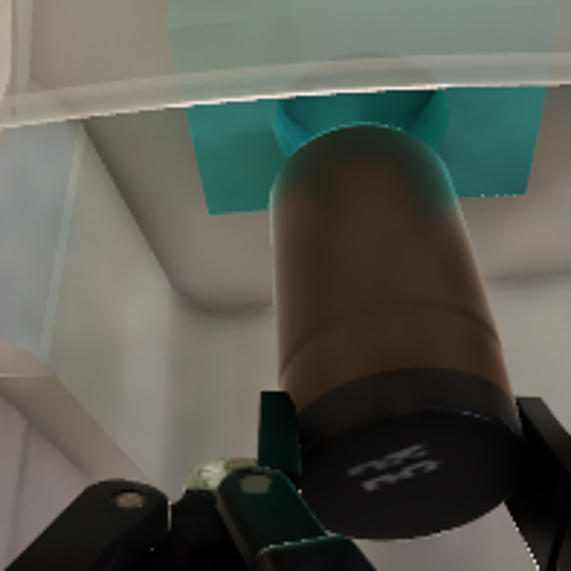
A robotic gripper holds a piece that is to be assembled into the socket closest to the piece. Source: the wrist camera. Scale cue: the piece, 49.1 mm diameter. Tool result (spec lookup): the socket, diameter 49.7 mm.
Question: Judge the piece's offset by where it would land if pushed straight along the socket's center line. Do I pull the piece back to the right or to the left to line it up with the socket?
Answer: right

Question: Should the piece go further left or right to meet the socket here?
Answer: right

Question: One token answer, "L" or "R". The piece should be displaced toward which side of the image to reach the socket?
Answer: R

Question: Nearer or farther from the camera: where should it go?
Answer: nearer

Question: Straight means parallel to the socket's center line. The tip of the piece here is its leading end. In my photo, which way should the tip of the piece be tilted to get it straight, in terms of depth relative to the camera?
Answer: Toward the camera

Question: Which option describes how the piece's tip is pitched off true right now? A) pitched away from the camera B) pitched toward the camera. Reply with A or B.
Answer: A

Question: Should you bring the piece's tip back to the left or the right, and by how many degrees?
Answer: The right, 2.4°

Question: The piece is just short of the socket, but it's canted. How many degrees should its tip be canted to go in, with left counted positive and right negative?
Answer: -2.4°

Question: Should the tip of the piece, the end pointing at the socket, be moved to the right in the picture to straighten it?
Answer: Yes
